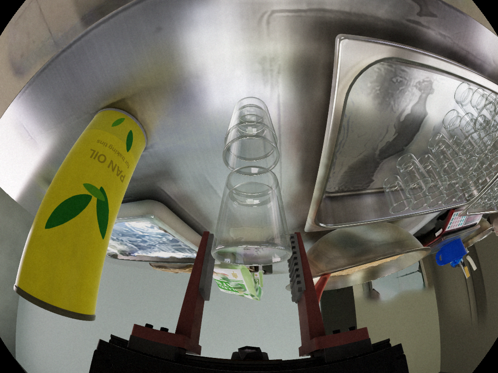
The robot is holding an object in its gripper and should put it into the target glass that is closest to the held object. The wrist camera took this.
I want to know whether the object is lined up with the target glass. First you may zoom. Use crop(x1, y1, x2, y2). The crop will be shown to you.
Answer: crop(120, 120, 320, 320)
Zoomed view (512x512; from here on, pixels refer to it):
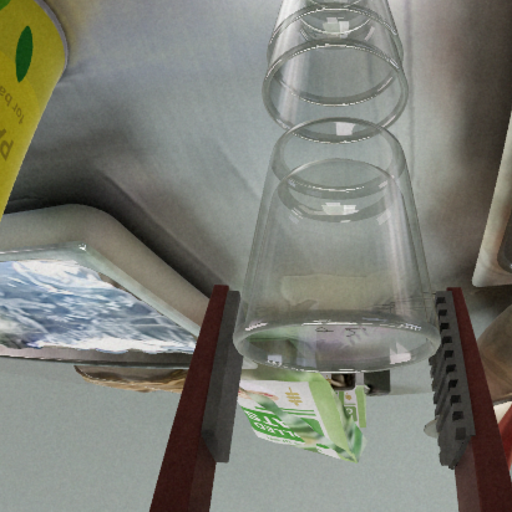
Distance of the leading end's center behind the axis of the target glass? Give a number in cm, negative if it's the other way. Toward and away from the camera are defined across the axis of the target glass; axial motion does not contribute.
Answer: -0.7
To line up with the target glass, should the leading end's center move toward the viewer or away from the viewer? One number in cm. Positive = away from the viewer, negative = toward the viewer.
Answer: 0.7
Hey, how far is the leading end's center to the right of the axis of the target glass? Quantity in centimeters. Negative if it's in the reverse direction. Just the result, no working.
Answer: 0.1
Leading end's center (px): (337, 156)
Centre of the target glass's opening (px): (335, 99)
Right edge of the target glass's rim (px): (403, 99)
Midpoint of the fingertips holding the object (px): (337, 313)
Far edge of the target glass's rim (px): (335, 142)
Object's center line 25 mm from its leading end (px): (337, 229)
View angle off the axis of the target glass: 46 deg
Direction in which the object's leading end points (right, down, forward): [0.01, -0.82, 0.57]
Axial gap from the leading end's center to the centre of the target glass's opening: 3.1 cm
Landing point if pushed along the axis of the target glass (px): (337, 85)
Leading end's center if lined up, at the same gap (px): (335, 169)
